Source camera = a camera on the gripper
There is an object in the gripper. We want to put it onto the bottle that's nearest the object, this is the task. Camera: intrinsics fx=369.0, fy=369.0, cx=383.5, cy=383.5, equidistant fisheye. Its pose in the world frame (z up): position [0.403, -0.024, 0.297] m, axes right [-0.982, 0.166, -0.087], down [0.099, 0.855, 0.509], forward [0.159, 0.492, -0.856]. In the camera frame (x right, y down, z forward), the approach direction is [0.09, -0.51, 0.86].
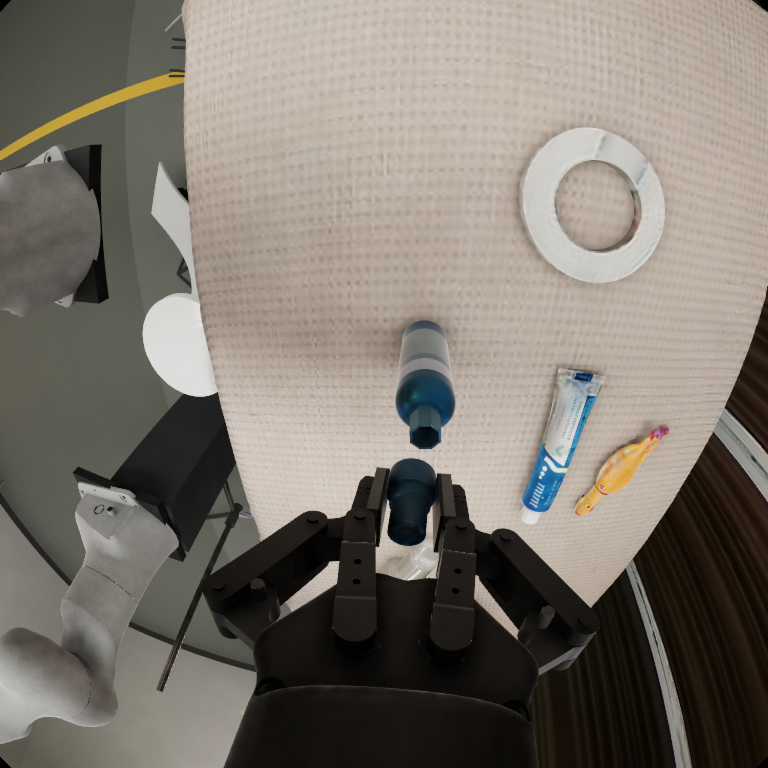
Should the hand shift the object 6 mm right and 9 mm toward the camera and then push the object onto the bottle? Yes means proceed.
No. Tilt the object's rear end 3.2° away from the camera, pivoting on its leading end. Then make that move, and slide it straight on.
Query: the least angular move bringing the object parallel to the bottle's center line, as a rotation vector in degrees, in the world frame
[-3, -1, 0]
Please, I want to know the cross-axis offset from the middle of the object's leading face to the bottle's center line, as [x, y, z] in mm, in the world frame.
[-7.3, -7.8, 0.0]
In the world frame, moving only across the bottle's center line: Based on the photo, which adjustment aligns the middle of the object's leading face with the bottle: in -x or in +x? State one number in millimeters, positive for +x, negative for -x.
-7
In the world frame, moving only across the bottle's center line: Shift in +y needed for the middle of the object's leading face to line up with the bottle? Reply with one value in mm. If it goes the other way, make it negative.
-8
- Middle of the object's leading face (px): x=413, y=475
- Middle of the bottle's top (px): x=425, y=437
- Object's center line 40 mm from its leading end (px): x=408, y=533
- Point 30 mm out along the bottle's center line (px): x=425, y=474
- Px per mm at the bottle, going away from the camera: 1.4
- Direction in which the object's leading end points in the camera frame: [0.11, -0.46, 0.88]
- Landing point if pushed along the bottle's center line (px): x=414, y=448
